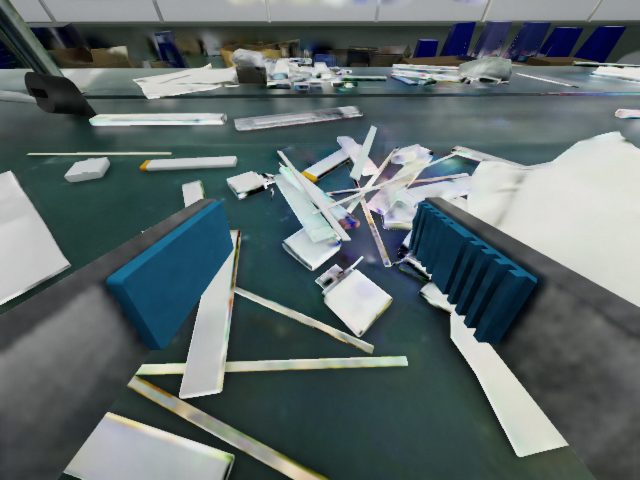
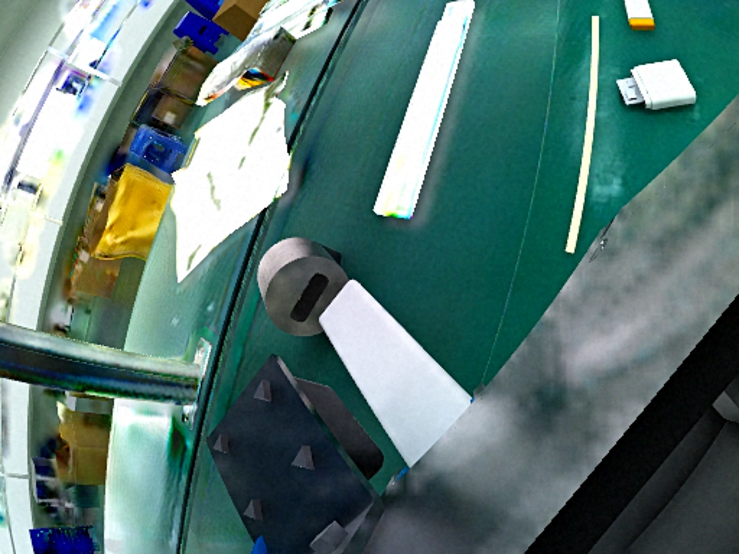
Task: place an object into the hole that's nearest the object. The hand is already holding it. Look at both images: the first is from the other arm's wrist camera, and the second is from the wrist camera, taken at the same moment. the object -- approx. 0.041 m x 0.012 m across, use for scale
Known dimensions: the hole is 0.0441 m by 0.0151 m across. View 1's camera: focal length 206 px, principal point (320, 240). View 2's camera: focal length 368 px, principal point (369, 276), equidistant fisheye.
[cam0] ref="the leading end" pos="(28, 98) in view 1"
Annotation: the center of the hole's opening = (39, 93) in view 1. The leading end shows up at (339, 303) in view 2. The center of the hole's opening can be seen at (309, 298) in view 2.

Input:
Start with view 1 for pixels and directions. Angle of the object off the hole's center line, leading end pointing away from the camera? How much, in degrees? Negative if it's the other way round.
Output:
1
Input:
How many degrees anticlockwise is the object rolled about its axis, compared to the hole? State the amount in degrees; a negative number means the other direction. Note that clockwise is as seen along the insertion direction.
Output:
-8
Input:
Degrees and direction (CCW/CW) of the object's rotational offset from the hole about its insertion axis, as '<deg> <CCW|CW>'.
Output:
8 CW
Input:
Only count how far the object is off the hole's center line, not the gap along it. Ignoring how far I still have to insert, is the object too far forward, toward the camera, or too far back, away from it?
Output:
It's too far forward.
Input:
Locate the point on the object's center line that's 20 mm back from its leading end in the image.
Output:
(12, 96)
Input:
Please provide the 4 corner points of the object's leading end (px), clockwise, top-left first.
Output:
(18, 92), (34, 97), (37, 104), (21, 99)
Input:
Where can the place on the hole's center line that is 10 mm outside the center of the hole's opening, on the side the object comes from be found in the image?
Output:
(32, 92)
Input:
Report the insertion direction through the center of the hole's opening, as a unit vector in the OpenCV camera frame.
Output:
[0.28, -0.45, 0.85]
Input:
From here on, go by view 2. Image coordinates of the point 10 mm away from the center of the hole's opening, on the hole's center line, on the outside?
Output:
(312, 303)
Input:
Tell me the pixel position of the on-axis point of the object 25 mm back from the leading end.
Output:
(351, 318)
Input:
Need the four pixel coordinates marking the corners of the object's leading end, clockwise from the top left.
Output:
(351, 277), (362, 286), (328, 328), (316, 320)
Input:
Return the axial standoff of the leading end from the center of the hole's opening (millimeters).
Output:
27.0 mm
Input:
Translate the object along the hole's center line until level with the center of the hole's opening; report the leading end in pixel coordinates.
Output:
(329, 288)
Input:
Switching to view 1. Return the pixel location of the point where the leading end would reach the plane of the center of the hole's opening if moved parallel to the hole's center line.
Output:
(47, 100)
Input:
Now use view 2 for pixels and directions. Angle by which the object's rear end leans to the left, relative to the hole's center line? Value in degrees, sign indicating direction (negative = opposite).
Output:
0
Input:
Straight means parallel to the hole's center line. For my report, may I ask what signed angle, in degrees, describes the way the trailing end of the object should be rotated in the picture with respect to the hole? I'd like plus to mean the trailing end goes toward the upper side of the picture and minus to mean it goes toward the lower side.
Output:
-2°
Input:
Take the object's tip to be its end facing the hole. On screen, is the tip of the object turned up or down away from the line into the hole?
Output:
down
